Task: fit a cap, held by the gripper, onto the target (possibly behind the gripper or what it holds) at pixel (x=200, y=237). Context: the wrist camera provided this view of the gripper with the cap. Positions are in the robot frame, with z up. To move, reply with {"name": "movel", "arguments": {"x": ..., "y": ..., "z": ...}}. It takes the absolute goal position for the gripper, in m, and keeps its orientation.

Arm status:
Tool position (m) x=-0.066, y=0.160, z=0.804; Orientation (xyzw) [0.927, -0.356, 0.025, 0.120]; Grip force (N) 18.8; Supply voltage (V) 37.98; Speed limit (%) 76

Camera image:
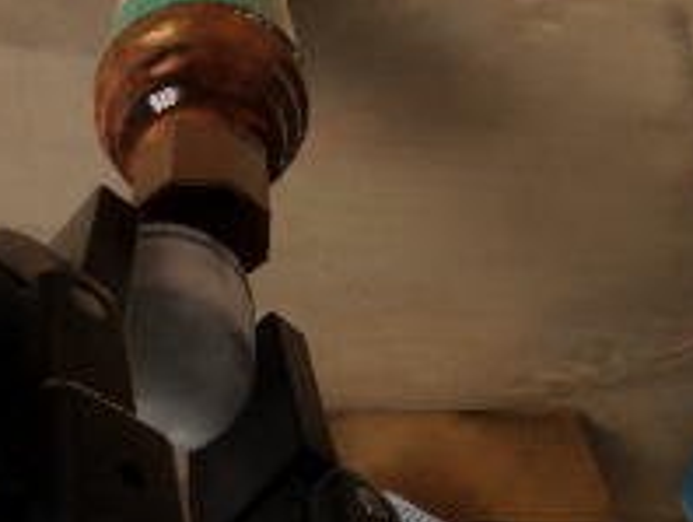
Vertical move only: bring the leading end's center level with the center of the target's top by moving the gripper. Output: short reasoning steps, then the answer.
Now at x=-0.066, y=0.160, z=0.804
Move by x=0.000, y=0.000, z=-0.009
x: -0.066 + 0.000 = -0.066
y: 0.160 + 0.000 = 0.160
z: 0.804 - 0.009 = 0.795
=> {"name": "movel", "arguments": {"x": -0.066, "y": 0.160, "z": 0.795}}

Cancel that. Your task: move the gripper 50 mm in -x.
{"name": "movel", "arguments": {"x": -0.116, "y": 0.160, "z": 0.804}}
